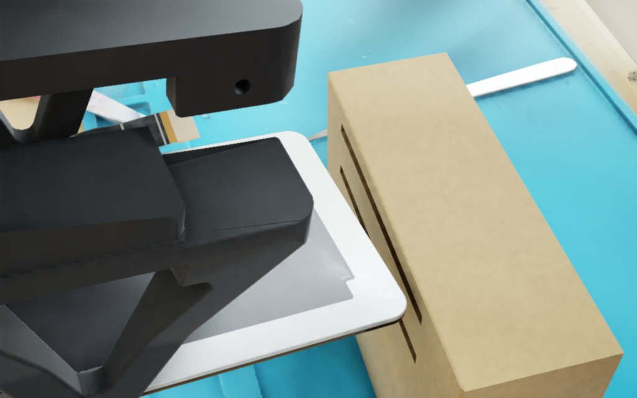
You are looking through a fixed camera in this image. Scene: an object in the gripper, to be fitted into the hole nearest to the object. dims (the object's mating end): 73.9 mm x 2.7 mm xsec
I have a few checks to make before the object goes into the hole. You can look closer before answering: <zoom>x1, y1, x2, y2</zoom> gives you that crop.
<zoom>190, 18, 570, 398</zoom>
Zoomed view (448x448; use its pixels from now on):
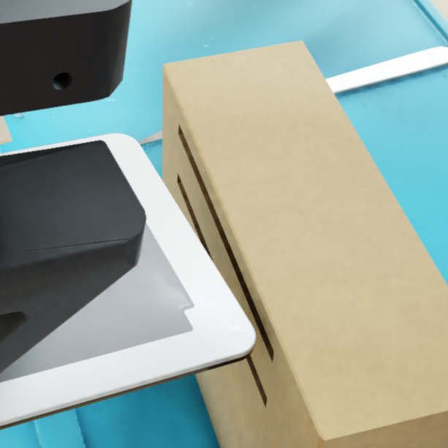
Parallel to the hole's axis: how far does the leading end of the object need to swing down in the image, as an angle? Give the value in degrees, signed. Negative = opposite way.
+1
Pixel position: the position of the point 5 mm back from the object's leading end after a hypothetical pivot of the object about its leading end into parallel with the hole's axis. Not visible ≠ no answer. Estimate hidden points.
[171, 235]
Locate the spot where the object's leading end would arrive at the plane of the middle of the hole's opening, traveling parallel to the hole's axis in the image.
[224, 224]
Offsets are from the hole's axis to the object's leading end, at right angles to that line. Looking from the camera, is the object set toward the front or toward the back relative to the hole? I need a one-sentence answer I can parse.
It is set toward the front.
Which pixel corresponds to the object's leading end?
[191, 231]
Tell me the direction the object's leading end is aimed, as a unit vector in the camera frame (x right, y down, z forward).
[0.91, -0.20, 0.37]
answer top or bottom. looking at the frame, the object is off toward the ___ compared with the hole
top
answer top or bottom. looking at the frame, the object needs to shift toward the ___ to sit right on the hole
bottom
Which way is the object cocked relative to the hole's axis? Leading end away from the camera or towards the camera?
away
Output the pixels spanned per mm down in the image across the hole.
4.2
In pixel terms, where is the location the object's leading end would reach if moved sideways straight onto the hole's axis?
[188, 237]
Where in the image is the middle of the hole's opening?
[221, 230]
